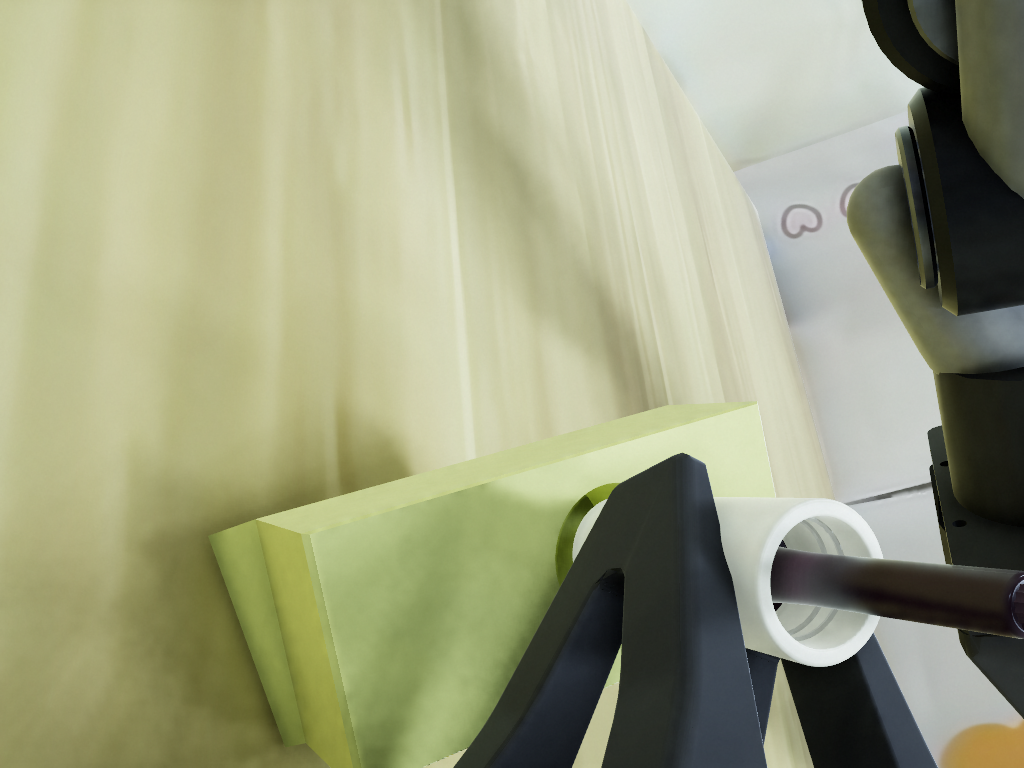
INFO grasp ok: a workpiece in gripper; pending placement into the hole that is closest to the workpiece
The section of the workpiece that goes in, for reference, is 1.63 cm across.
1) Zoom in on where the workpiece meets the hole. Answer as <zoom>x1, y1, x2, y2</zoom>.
<zoom>464, 208, 1024, 768</zoom>
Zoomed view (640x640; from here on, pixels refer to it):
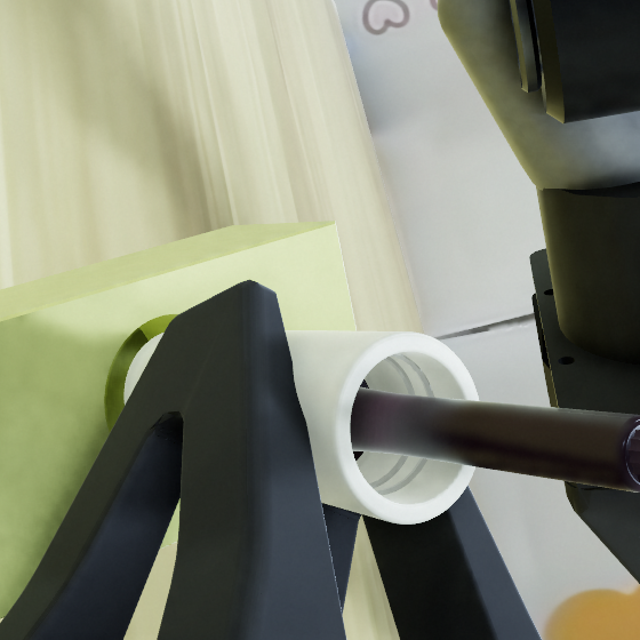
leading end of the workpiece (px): (179, 393)
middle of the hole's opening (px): (175, 396)
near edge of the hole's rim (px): (105, 383)
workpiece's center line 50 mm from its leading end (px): (491, 439)
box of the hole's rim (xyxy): [104, 314, 241, 480]
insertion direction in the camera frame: [-0.47, 0.05, 0.88]
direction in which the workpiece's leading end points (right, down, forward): [-0.40, 0.09, 0.91]

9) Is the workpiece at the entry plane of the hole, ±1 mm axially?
yes
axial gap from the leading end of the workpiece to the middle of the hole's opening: 1 mm
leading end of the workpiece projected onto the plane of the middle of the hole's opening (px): (175, 393)

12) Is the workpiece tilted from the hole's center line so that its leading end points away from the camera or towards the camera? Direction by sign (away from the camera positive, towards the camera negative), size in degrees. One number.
5

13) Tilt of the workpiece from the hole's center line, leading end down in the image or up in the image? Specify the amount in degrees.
down, 1°
